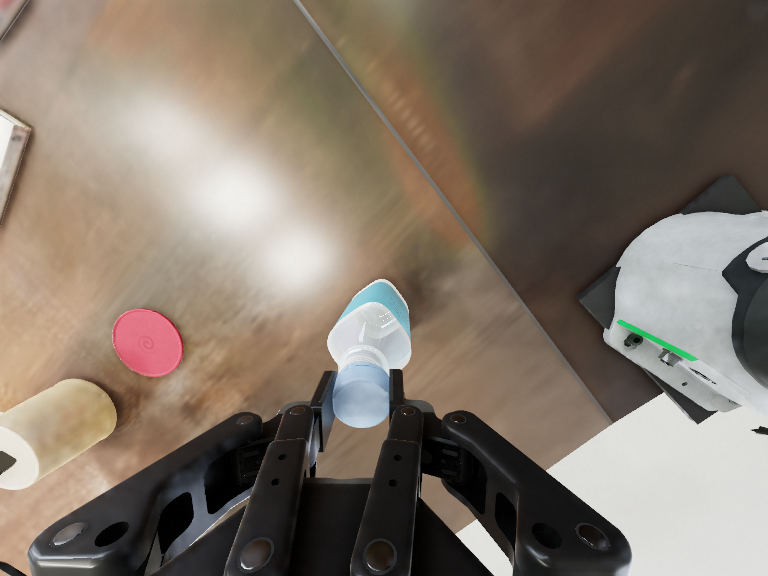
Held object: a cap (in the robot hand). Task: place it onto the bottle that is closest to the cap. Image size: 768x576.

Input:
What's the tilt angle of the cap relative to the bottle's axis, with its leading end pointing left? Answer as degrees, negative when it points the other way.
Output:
5

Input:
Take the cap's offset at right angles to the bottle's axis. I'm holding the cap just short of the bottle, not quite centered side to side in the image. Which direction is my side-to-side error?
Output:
Rightward.

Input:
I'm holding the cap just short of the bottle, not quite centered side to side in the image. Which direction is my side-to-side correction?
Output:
Leftward.

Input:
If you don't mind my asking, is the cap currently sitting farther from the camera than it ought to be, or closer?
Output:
closer
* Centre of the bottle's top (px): [359, 382]
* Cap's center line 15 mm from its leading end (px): [361, 404]
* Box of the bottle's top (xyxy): [336, 361, 382, 403]
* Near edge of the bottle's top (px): [364, 362]
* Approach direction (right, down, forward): [0.06, -0.22, 0.97]
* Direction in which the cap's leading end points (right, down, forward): [0.00, -0.31, 0.95]
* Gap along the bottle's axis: 7.5 mm
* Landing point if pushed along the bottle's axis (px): [365, 378]
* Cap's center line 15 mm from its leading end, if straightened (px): [359, 401]
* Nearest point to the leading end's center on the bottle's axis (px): [357, 389]
